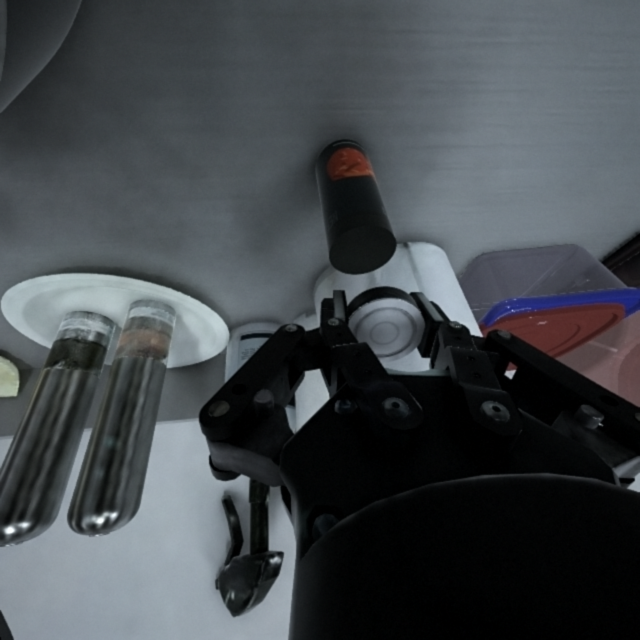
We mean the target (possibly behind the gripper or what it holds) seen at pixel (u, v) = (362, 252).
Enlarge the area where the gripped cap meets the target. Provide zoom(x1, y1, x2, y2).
zoom(260, 170, 460, 370)
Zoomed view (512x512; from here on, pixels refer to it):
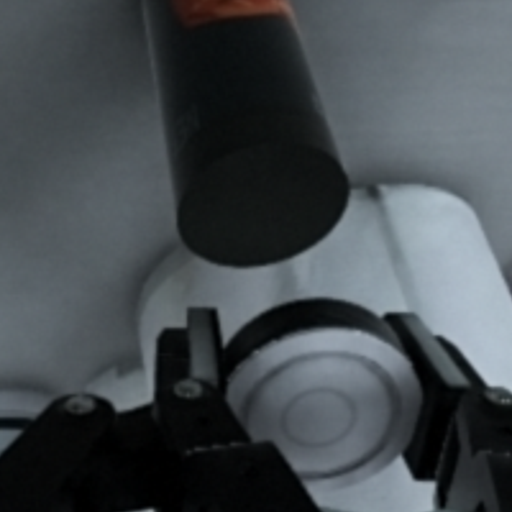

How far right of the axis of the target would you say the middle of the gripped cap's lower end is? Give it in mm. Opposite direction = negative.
0.8

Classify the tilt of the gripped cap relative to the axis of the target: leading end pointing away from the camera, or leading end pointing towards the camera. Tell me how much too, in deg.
26° away

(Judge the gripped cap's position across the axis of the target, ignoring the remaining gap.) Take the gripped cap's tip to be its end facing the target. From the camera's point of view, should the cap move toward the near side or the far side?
Toward the near side.

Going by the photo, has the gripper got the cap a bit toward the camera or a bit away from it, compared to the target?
A bit away from the camera, 9.1 mm.
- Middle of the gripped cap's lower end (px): (307,382)
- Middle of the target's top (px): (262,211)
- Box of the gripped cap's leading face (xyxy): [213, 298, 404, 454]
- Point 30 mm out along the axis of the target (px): (287,316)
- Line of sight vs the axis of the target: 48°
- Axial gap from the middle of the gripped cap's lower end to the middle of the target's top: 41.4 mm
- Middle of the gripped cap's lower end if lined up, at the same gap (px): (299,362)
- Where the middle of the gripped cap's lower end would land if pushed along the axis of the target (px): (271,235)
